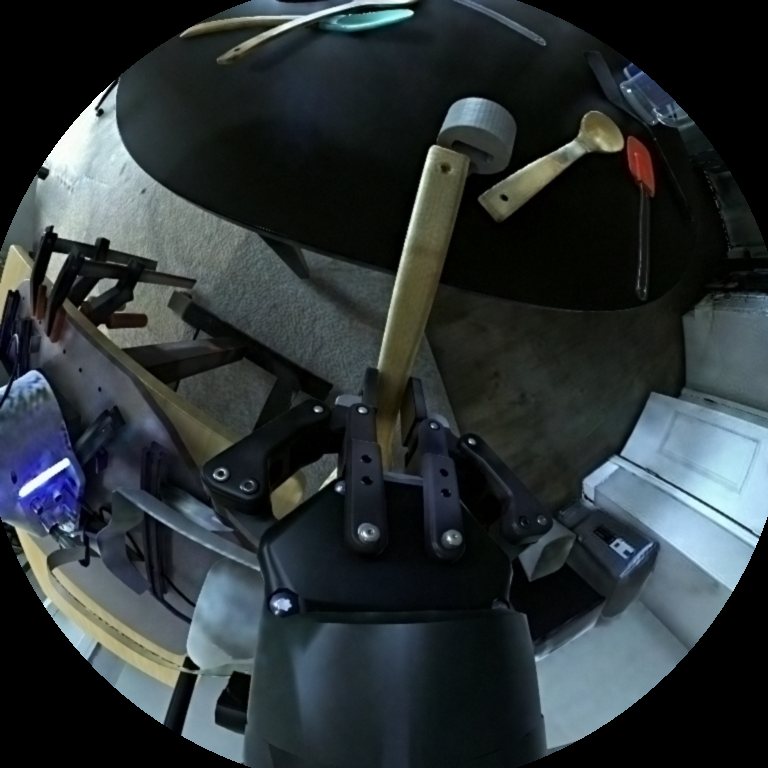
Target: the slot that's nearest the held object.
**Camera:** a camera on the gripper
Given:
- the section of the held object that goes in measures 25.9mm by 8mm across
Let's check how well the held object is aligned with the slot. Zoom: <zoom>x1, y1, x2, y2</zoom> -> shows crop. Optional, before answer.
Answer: <zoom>350, 100, 540, 290</zoom>
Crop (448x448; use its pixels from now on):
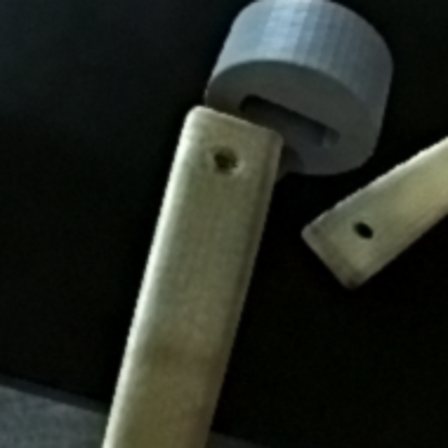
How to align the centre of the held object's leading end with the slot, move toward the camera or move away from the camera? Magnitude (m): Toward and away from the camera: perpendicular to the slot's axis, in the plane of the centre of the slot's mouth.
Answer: Toward, 0.001 m
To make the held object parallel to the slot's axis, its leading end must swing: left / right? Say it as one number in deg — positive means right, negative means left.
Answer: +4
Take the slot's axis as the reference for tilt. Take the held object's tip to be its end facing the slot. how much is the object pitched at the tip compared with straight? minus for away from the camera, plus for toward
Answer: +6°
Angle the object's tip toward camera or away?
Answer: away
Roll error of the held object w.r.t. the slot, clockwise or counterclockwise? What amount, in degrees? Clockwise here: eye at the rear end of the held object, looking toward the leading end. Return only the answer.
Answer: 0°
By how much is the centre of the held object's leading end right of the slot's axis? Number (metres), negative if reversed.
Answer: -0.013
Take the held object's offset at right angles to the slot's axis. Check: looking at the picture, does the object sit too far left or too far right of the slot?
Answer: Too far left
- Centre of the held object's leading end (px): [236, 122]
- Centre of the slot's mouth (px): [289, 121]
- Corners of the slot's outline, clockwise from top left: [246, 90], [344, 134], [330, 152], [236, 111]
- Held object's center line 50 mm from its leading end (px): [195, 275]
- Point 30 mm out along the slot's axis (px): [265, 198]
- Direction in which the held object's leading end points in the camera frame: [0.25, -0.94, -0.24]
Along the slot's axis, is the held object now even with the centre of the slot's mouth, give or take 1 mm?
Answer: No
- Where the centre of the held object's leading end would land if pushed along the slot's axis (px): [242, 106]
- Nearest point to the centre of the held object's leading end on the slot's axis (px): [284, 137]
